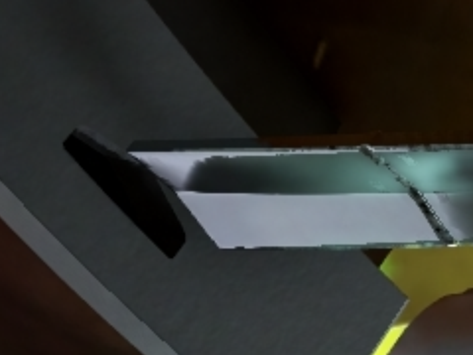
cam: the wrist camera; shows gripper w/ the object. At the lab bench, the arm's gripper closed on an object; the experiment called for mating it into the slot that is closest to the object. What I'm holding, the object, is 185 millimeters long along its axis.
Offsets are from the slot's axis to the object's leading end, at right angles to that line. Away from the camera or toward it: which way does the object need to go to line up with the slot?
toward
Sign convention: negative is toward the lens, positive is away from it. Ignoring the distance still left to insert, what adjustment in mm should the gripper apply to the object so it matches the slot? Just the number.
-3.1
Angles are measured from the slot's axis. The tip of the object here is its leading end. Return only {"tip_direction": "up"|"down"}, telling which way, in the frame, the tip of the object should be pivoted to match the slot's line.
{"tip_direction": "up"}
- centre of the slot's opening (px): [132, 185]
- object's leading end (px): [176, 192]
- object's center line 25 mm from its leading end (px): [273, 191]
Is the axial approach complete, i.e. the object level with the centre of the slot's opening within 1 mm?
no
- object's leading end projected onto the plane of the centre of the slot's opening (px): [153, 186]
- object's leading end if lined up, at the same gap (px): [154, 191]
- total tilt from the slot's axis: 6°
